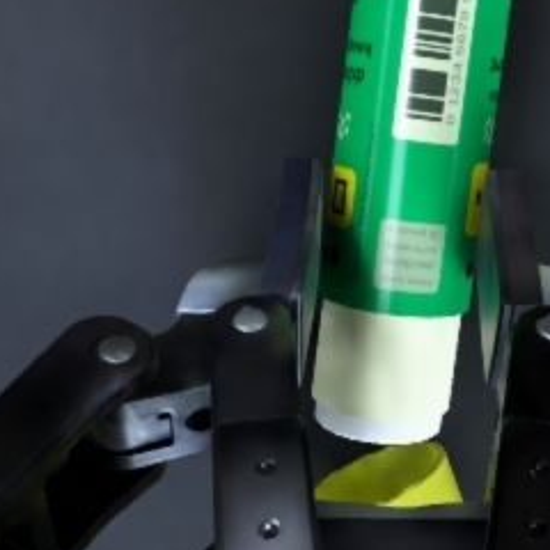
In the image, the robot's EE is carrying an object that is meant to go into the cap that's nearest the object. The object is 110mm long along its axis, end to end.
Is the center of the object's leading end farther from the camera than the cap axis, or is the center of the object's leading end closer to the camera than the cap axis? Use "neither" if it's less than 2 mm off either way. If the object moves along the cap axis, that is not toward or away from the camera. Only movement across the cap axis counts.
Closer
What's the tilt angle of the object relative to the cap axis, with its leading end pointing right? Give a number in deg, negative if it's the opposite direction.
-27
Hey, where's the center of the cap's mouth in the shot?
(373, 478)
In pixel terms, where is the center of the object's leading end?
(377, 422)
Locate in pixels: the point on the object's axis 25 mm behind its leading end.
(393, 299)
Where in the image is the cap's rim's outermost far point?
(366, 457)
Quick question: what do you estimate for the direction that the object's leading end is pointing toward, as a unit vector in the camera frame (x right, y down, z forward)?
[-0.14, 0.99, 0.07]
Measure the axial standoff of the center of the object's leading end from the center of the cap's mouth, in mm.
11.9
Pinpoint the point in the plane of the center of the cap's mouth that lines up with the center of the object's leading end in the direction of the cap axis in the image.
(397, 477)
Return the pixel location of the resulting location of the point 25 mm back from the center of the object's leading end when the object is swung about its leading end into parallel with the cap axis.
(333, 306)
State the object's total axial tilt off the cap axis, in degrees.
27
